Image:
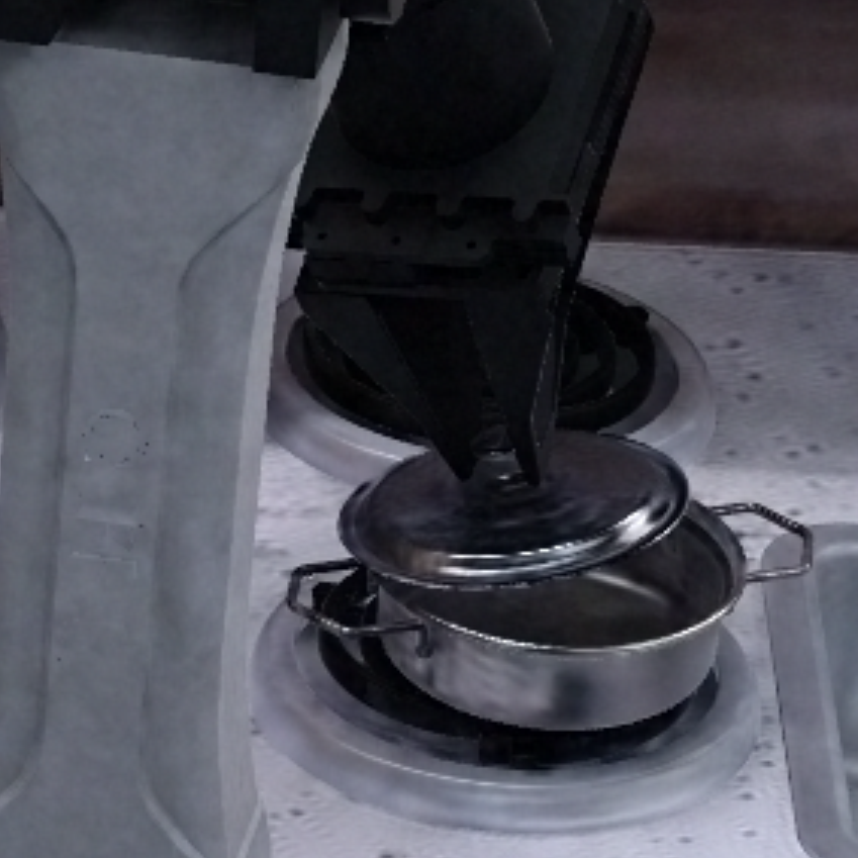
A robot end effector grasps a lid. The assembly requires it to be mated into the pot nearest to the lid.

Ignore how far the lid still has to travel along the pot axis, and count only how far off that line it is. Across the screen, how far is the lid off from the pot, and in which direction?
11.6 mm to the left
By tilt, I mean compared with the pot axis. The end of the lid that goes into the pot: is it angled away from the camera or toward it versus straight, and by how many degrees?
Toward the camera, 3°
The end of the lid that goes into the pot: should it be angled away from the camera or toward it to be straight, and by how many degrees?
Away from the camera, 3°
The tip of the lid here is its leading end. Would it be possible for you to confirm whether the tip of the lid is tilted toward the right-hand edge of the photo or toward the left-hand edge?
It is tilted toward the right-hand edge.
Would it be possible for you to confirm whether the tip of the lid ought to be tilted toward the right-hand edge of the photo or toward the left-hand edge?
It ought to be tilted toward the left-hand edge.
